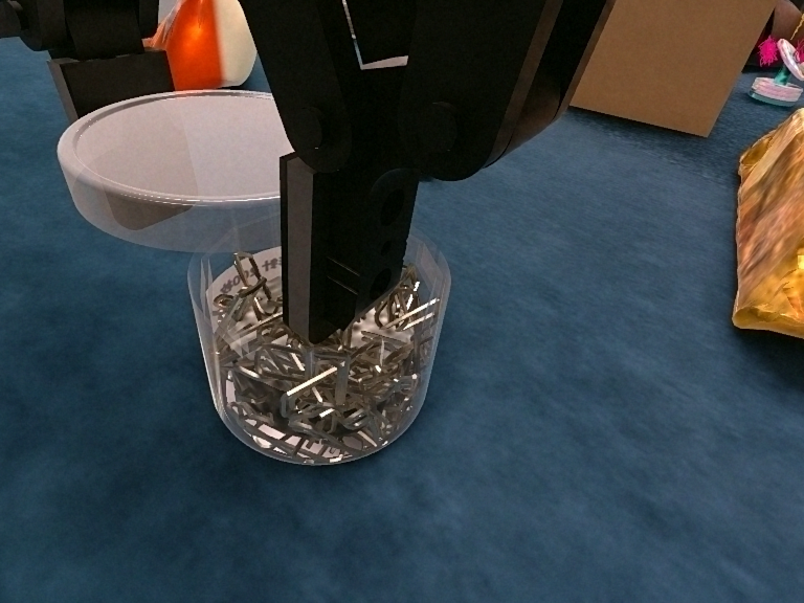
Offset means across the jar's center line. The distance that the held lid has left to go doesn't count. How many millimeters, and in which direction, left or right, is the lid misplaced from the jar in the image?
18 mm, left
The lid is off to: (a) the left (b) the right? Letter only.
a
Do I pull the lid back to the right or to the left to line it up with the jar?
right
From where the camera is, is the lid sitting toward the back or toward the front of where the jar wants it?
back
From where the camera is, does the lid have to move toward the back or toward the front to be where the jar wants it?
front
